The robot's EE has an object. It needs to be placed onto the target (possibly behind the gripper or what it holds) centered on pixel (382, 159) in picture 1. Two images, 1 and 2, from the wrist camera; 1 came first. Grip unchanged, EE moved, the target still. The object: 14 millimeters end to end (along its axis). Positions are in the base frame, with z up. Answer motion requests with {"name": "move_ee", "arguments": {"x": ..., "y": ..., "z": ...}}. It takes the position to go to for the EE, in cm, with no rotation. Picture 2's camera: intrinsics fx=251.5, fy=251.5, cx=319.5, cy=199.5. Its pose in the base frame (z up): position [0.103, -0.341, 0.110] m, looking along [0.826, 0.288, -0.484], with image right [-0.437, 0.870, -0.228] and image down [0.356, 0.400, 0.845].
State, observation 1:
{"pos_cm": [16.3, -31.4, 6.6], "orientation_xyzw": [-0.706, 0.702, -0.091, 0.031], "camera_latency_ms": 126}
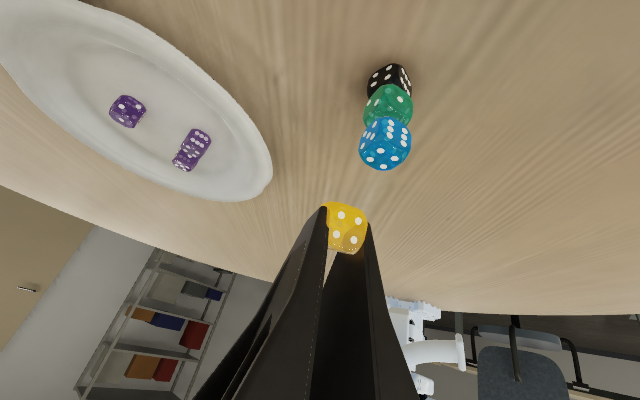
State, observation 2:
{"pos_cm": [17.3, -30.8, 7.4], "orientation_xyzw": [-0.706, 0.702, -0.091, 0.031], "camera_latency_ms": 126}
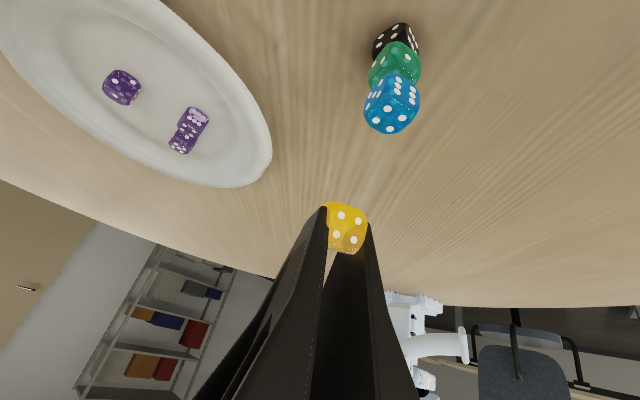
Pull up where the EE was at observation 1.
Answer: [16.3, -31.4, 6.6]

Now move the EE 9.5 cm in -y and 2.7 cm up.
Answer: {"name": "move_ee", "arguments": {"x": 17.3, "y": -40.3, "z": 10.1}}
